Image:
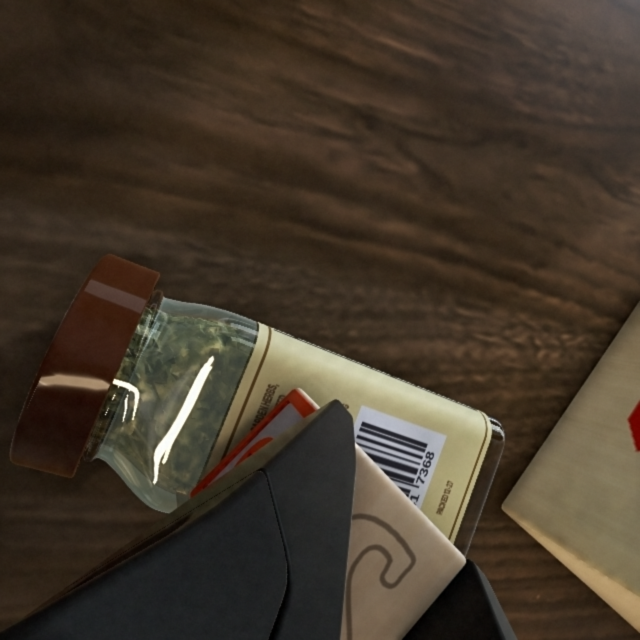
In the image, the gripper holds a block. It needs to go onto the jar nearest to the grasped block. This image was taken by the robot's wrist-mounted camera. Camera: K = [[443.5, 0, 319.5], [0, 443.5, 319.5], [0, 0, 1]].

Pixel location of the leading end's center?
[294, 486]

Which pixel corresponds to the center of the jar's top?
[329, 453]

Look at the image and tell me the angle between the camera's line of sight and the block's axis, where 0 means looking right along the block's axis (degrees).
29 degrees

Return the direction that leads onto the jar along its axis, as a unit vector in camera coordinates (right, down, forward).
[-0.33, -0.05, 0.94]

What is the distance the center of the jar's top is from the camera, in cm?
10.0 cm

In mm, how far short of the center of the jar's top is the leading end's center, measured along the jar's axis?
1.8 mm

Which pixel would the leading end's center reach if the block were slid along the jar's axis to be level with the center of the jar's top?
[292, 483]

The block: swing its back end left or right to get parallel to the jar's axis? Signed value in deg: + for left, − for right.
-2

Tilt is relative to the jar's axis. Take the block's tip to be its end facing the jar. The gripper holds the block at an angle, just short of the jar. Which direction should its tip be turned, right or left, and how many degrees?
Left, 2 degrees

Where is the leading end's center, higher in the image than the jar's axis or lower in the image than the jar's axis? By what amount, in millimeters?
lower, 5.4 mm

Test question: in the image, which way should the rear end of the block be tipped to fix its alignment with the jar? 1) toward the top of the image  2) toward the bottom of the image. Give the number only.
1

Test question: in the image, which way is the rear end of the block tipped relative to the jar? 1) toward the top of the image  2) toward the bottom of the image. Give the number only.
2

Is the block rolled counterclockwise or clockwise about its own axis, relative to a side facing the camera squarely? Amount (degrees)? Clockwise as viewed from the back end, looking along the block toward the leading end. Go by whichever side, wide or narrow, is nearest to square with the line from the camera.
counterclockwise, 16 degrees

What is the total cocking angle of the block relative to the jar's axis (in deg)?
3 degrees

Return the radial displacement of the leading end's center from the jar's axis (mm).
9.9 mm
